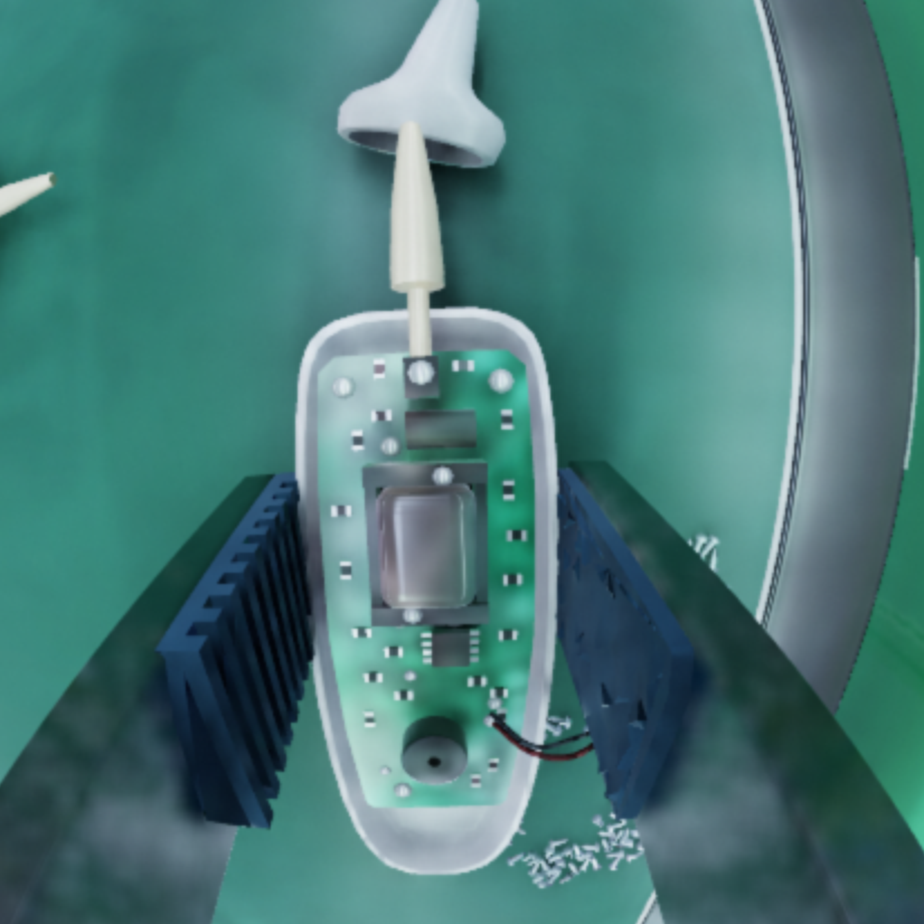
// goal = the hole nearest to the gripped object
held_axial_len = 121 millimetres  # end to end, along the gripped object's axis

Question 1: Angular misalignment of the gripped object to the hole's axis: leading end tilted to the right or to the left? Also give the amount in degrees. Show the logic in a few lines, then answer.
Leading end at (410, 126)
50 mm back along its center line: (425, 484)
If it were straight, that would be at (325, 467)
The difference has a component of 97.2 px to the right
At about 7.49 px/mm, that's 97.2 / 7.49 = 13.0 mm
Its rear end leans asin(13.0 / 50) = 15° that way, so its leading end points to the left
So: 15° left
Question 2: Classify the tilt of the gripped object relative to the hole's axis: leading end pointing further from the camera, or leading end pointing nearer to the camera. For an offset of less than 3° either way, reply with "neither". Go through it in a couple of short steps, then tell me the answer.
If it were straight, the gripped object would be seen about 66° from end-on
It's seen about 58° from end-on
Its rear end leans 66 - 58 = 8° nearer to the camera, so its leading end points further from the camera
So: further
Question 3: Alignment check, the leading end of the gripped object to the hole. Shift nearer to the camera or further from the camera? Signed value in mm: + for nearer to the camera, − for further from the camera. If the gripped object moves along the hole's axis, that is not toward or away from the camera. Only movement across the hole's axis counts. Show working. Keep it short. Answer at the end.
Leading end at (410, 126), hole at (414, 147)
Gap along the axis ≈ 2.5 mm
Pushed straight in, it lands at (414, 111)
Its miss has a component of 33.9 px nearer to the camera
Scale that way ≈ 2.49 px/mm
Offset = 33.9 / 2.49 = 13.6 mm
So: -13.6
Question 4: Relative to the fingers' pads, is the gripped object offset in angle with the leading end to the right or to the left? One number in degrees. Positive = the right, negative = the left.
0
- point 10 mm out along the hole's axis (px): (399, 200)
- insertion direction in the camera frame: [0.24, -0.91, -0.34]
